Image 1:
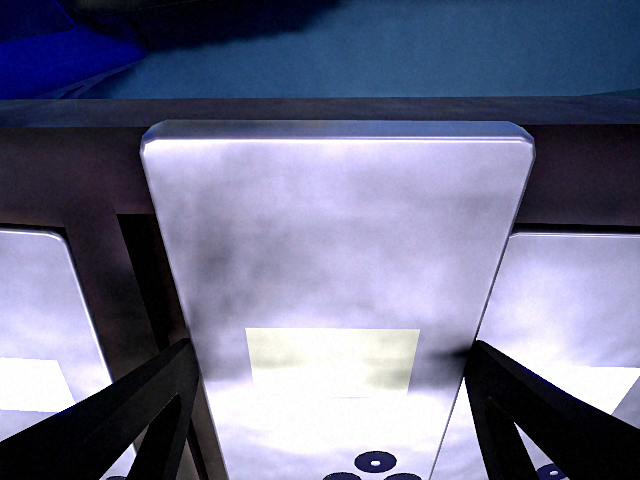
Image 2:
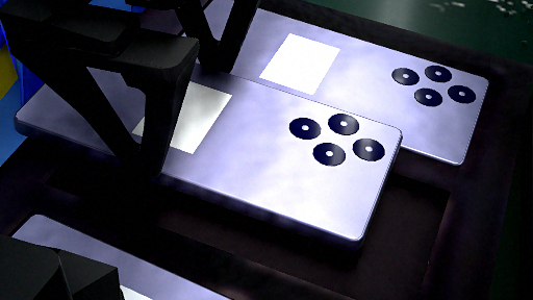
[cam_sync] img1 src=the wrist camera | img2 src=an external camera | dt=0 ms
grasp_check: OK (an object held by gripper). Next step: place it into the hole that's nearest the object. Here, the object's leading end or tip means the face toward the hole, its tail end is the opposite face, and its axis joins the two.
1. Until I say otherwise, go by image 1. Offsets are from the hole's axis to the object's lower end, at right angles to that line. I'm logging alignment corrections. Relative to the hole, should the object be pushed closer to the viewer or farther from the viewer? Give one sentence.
It should be pushed farther from the viewer.
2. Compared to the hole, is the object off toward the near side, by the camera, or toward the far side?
Toward the near side, 27.7 mm.
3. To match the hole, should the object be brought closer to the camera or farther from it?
Farther
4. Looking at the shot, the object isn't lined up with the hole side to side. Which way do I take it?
Left
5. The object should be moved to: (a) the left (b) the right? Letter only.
a
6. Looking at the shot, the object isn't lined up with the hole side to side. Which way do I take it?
Left
